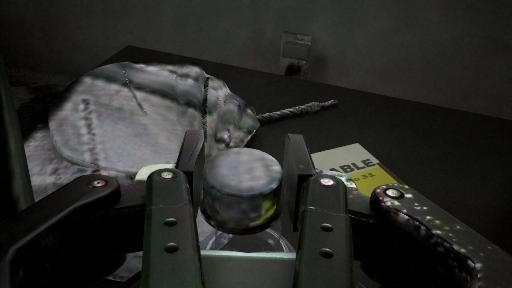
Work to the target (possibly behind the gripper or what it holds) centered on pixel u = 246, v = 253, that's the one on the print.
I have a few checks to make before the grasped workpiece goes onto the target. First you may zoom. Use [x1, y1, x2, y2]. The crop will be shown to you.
[130, 88, 330, 288]
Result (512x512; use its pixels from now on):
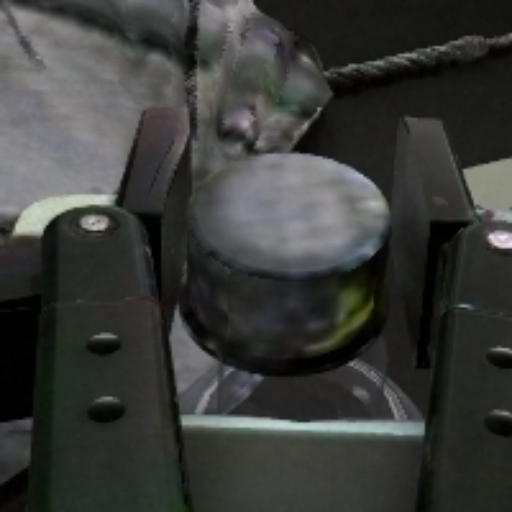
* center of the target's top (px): [298, 423]
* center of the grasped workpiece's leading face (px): [283, 301]
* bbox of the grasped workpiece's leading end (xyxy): [177, 235, 388, 380]
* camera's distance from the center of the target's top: 17.6 cm
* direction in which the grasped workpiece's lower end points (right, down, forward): [-0.06, 0.82, 0.56]
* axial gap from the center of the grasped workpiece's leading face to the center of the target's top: 19.9 mm
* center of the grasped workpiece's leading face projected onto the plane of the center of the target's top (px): [278, 393]
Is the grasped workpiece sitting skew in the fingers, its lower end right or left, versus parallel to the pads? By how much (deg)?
0 degrees
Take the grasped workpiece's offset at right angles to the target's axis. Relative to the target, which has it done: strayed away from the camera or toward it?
away
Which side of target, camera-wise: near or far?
Far.
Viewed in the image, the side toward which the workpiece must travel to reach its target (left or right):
Right
